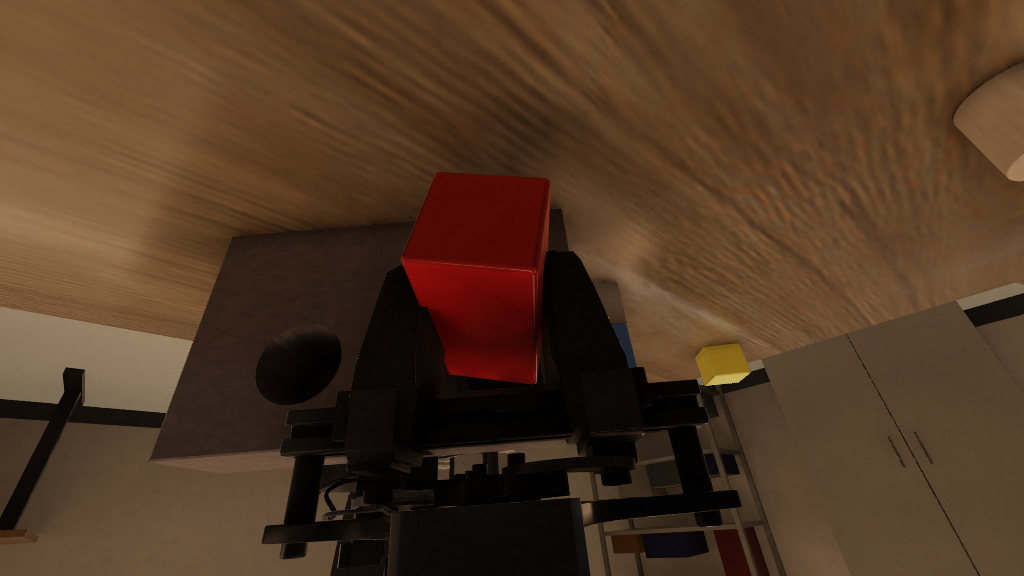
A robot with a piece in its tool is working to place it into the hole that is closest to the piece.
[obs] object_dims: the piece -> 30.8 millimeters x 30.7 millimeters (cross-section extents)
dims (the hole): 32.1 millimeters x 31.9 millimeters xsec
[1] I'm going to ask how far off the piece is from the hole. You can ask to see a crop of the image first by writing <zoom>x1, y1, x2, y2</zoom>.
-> <zoom>310, 150, 610, 450</zoom>
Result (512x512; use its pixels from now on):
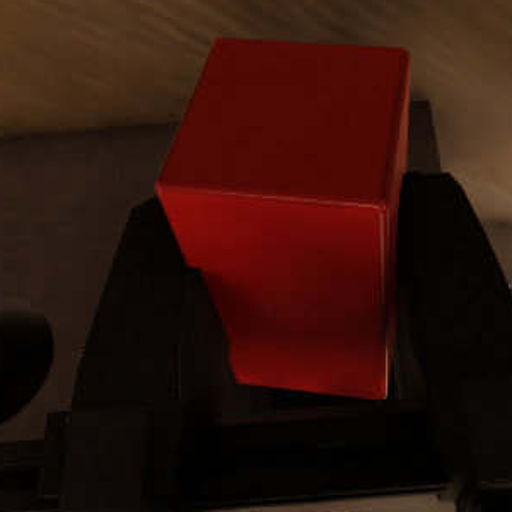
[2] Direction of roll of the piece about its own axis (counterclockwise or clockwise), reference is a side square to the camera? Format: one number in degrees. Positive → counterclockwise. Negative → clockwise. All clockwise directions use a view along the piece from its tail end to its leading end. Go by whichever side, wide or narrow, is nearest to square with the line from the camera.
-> -17
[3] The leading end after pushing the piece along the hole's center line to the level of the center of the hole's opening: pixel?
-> (324, 336)
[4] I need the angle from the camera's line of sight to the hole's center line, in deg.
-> 23 degrees
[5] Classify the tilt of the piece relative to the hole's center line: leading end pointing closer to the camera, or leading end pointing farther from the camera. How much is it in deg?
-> closer, 5 degrees
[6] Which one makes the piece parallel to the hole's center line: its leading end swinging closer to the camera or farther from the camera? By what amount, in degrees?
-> farther, 5 degrees
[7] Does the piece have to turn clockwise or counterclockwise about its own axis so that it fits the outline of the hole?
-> counterclockwise
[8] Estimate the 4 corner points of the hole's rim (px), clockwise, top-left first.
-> (250, 275), (388, 263), (404, 400), (250, 412)
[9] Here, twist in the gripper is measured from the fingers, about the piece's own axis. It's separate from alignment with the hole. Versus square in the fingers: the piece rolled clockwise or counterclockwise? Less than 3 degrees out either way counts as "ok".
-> clockwise
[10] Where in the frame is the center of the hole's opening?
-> (323, 334)
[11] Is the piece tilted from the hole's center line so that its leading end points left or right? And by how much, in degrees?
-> left, 1 degree
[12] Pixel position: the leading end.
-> (322, 325)
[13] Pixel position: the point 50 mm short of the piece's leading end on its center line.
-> (298, 165)
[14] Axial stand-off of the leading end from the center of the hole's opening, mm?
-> 6.0 mm
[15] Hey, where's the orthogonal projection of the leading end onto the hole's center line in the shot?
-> (320, 323)
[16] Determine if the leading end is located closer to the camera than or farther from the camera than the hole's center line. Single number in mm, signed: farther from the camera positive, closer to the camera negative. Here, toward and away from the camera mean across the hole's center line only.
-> -0.5
